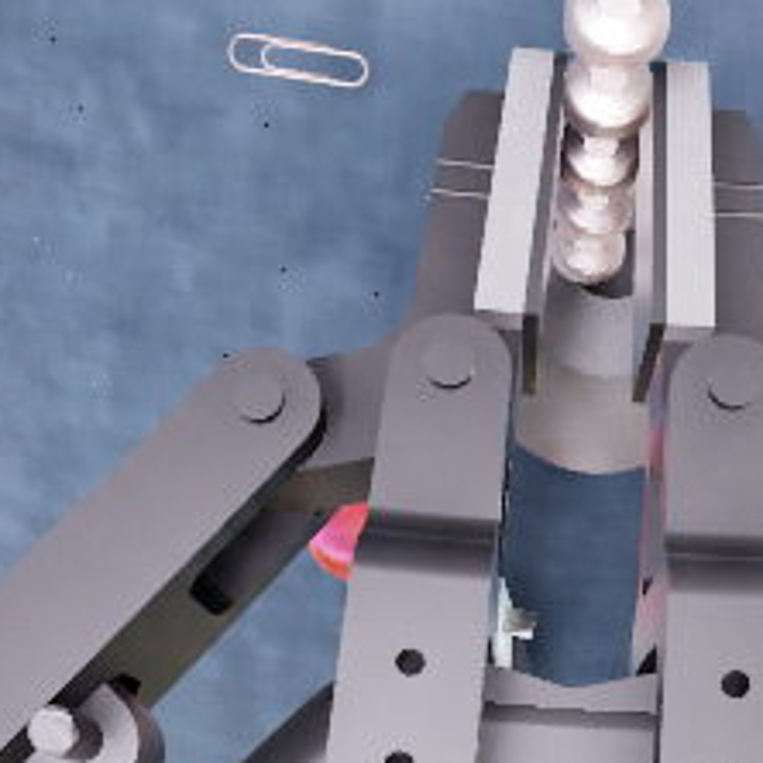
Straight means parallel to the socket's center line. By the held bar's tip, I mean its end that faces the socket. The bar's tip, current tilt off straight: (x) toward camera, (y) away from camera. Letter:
y

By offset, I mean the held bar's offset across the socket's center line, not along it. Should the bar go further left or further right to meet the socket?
right

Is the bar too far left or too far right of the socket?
left

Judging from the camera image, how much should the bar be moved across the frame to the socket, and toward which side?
4.2 mm toward the right

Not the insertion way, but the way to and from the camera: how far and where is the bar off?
1.7 mm too close to the camera

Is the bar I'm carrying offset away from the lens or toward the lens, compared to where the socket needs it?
It's offset toward the lens.
